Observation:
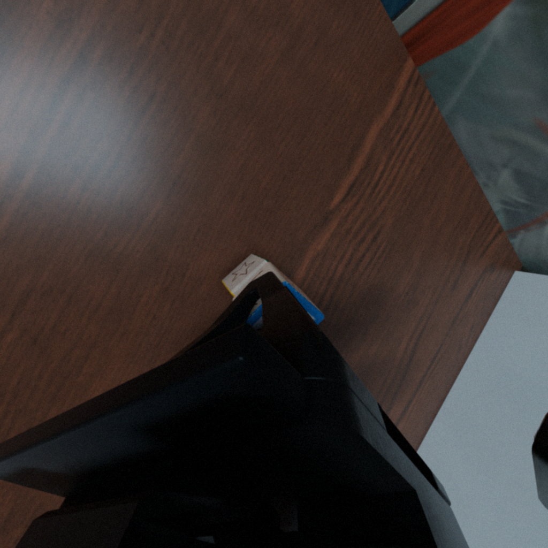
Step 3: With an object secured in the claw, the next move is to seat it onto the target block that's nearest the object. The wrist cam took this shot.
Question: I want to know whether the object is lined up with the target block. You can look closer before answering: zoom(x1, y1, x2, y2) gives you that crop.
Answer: zoom(210, 230, 330, 350)
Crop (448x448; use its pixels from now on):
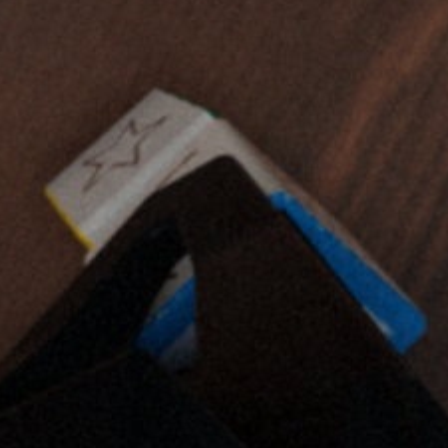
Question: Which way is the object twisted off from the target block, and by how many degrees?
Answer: Counterclockwise, 9°
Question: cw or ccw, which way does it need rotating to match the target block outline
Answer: cw
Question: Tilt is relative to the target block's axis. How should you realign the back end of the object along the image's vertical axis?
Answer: Tilt it up
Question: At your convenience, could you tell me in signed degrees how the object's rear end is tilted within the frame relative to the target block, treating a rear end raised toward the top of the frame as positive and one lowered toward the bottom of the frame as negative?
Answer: -7°
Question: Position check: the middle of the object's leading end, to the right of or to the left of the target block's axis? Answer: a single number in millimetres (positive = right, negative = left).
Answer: -2
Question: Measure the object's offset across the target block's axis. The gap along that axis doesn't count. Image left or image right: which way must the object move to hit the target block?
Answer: Image right
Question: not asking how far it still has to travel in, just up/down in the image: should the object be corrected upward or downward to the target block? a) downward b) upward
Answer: a
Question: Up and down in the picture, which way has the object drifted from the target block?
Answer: Up
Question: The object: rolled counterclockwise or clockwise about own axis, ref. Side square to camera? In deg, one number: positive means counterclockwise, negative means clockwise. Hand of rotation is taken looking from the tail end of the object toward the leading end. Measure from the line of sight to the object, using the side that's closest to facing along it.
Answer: 20
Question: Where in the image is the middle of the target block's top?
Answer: (200, 233)
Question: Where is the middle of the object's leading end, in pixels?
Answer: (217, 243)
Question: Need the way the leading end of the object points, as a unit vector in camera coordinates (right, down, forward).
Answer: [-0.26, -0.34, 0.90]
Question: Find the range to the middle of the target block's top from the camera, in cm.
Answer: 13.7 cm
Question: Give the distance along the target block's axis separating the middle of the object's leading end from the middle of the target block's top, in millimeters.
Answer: 12 mm
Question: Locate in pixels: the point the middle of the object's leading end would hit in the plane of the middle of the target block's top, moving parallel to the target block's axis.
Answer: (191, 222)
